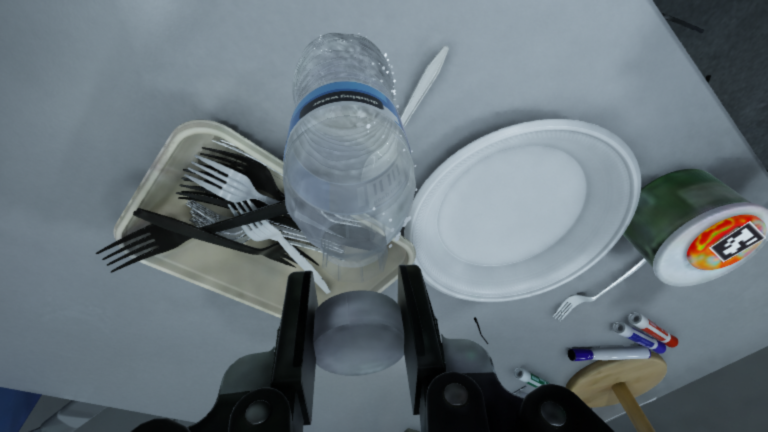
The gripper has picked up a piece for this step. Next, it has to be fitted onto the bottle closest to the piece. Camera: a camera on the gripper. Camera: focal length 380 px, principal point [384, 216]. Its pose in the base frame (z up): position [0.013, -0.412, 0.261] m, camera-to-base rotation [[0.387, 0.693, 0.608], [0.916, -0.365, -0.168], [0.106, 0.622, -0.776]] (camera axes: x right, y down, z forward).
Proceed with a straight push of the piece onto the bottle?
No. Move the piece 5 mm towards the camera. Then push it straight on.
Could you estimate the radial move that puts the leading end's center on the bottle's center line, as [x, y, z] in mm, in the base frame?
[-4.7, 2.3, 0.0]
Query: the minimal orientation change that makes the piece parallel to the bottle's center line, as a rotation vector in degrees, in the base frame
[0, 0, 0]
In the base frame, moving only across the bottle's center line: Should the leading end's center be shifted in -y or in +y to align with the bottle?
+y
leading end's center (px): [357, 318]
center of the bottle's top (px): [354, 261]
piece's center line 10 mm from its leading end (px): [359, 346]
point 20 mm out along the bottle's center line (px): [357, 306]
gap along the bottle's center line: 21 mm
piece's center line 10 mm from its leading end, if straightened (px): [359, 346]
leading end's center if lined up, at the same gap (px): [357, 308]
